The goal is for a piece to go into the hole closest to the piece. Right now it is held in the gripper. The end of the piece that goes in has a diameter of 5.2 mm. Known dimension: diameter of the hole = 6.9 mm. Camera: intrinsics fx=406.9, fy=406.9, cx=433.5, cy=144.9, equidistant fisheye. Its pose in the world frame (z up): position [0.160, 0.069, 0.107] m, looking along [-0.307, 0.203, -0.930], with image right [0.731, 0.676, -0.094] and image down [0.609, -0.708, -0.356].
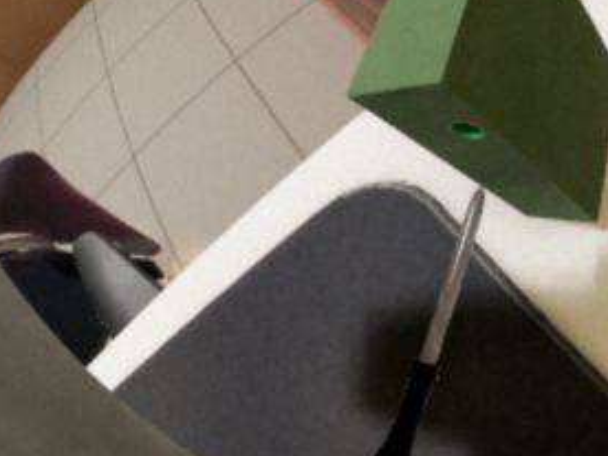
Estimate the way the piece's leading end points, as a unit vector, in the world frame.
[-0.43, 0.90, 0.02]

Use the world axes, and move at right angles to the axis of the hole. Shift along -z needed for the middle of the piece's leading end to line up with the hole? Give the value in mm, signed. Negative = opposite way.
-3.9

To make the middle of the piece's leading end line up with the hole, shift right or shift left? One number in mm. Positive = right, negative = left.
-5.7

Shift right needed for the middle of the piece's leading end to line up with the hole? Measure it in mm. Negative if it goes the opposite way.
-5.7

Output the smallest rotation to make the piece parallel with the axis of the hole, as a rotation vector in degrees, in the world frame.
[-1, -1, 1]

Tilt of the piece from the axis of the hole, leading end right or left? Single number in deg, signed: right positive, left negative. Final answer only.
1

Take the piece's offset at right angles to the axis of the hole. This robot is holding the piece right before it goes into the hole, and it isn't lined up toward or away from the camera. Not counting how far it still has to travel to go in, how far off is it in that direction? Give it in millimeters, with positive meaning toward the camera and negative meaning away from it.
-3.5 mm

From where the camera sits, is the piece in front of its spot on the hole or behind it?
behind
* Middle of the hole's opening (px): (467, 130)
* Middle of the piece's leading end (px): (482, 185)
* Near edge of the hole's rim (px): (468, 123)
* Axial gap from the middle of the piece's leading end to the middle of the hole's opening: 9.2 mm
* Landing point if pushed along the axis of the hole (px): (492, 143)
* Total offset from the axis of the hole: 6.6 mm
